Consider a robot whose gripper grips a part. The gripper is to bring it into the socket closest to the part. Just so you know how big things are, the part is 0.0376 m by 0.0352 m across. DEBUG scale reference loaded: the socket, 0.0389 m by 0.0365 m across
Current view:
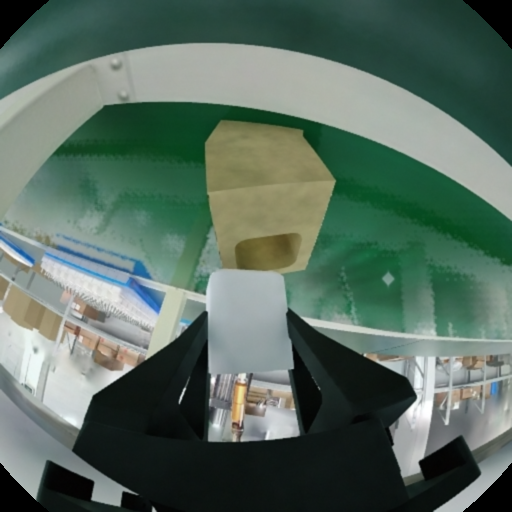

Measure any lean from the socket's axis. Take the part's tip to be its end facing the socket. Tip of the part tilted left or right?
Right

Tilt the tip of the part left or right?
Left

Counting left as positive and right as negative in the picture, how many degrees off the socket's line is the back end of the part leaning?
8°

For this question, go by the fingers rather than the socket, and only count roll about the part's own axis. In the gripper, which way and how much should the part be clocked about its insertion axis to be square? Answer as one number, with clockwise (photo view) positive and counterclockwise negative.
-15°

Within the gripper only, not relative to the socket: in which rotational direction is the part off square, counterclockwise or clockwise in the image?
Clockwise

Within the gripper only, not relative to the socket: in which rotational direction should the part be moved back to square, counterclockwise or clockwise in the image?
Counterclockwise

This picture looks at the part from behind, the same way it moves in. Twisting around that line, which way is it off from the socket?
Clockwise.

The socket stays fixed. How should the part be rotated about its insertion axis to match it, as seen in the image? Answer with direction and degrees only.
counterclockwise 15 degrees

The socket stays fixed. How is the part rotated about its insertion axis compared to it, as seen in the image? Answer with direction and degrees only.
clockwise 15 degrees

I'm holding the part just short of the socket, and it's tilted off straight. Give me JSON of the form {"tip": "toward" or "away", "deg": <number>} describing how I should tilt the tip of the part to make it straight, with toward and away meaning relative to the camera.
{"tip": "away", "deg": 5}

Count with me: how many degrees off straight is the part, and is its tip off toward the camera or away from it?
5 degrees, toward the camera.

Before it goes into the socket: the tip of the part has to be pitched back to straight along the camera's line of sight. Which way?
Away from the lens

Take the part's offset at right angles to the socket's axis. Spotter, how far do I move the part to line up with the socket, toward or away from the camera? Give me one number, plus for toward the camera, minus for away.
-4.9 mm

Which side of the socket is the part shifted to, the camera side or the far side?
The camera side, 4.9 mm.

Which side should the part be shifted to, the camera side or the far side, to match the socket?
The far side, 4.9 mm.

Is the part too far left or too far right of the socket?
left
